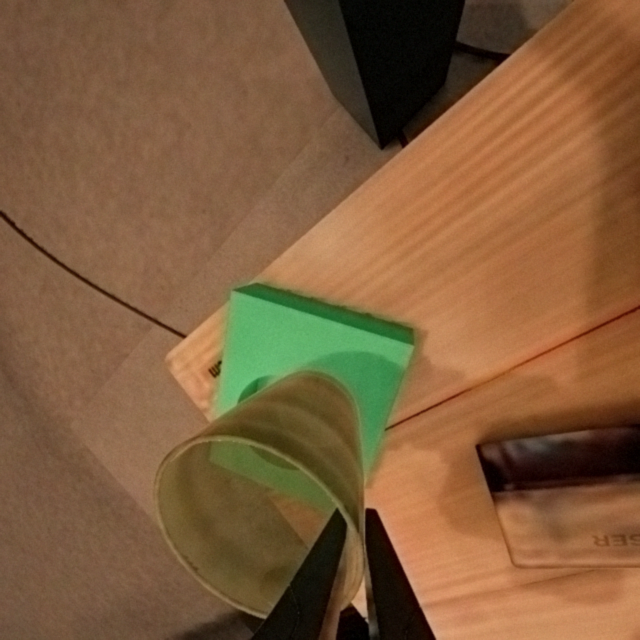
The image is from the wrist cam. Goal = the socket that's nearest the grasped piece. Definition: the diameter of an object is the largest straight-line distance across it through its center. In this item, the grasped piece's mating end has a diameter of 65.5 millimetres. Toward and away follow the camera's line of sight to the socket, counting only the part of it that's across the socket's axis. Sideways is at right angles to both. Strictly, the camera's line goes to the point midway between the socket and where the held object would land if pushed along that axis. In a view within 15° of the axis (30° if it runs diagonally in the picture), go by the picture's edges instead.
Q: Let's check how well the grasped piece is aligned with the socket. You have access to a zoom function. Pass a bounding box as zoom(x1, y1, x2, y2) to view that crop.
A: zoom(150, 240, 530, 620)
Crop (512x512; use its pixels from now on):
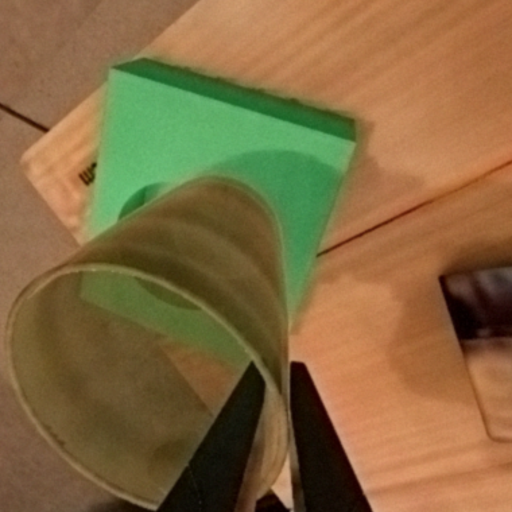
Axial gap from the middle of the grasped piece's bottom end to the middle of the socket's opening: 0.0047 m
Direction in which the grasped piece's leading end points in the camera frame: [0.27, -0.26, 0.93]
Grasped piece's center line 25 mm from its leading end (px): [204, 263]
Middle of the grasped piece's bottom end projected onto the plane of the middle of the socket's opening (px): [225, 222]

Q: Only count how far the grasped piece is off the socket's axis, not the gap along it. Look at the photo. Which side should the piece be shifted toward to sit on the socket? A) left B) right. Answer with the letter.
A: A
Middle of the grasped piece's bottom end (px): [222, 228]

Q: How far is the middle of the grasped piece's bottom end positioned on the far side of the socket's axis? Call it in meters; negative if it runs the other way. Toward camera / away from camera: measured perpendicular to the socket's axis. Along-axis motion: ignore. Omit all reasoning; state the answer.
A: -0.0260
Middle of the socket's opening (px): [180, 248]

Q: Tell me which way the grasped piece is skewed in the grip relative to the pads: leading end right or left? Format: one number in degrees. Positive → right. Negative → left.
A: +7
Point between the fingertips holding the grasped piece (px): [282, 367]
